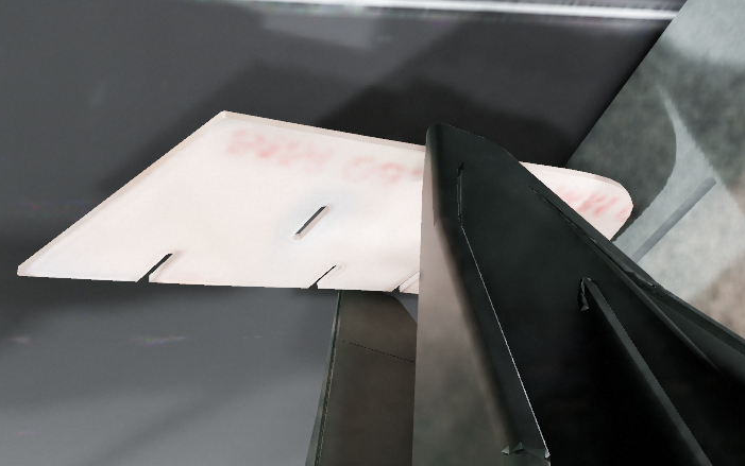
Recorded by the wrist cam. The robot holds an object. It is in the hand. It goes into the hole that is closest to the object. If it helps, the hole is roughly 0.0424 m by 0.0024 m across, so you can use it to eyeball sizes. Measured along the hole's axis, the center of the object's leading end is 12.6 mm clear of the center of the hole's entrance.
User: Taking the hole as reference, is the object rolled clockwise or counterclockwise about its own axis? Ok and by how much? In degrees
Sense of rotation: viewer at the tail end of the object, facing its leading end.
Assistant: 0°
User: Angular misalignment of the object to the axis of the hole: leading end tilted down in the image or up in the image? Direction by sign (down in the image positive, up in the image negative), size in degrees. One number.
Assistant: 0
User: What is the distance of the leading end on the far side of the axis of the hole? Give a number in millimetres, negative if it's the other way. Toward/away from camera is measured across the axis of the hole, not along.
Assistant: 0
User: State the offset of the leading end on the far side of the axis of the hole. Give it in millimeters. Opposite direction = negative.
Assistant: 0
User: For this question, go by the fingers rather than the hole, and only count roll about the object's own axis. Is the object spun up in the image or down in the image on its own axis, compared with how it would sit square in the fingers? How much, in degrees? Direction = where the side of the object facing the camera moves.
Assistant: 4° down
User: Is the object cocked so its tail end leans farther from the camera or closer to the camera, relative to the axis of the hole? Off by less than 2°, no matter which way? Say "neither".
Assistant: neither
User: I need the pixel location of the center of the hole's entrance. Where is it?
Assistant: (650, 243)
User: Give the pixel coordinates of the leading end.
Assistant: (601, 245)
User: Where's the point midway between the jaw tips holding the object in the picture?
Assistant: (450, 236)
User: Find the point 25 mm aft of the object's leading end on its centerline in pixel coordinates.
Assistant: (496, 239)
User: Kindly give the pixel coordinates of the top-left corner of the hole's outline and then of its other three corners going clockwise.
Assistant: (711, 173), (716, 182), (599, 301), (595, 292)
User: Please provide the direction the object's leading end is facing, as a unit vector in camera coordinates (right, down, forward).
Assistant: [0.92, 0.04, 0.39]
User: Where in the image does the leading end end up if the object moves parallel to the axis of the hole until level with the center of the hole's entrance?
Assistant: (649, 247)
